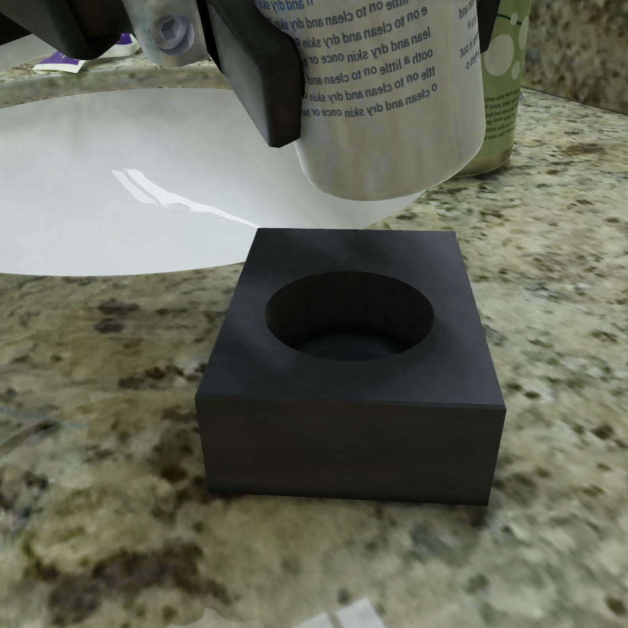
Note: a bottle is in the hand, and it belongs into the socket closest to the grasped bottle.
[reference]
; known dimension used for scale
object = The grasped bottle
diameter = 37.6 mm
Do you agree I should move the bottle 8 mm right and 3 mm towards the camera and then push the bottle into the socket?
No. That move goes the wrong way. Tilt the bottle's upper end 13 degrees right and 11 degrees away from the camera, pivoting on its lower end. Move the bottle 8 mm left and 3 mm towards the camera. Then guide it straight in.
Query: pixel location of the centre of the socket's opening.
[349, 310]
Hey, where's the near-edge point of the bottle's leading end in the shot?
[397, 203]
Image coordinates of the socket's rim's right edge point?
[434, 313]
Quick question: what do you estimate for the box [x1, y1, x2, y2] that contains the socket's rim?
[264, 271, 434, 360]
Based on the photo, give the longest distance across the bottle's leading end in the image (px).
174 px
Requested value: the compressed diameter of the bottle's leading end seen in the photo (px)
83 px
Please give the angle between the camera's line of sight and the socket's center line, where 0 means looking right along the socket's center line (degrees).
58 degrees
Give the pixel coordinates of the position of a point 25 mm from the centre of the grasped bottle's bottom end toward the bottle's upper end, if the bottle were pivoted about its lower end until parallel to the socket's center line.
[400, 24]
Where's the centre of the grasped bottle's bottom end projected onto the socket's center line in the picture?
[351, 160]
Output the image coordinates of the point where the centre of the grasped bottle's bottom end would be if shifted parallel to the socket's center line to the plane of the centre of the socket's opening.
[385, 306]
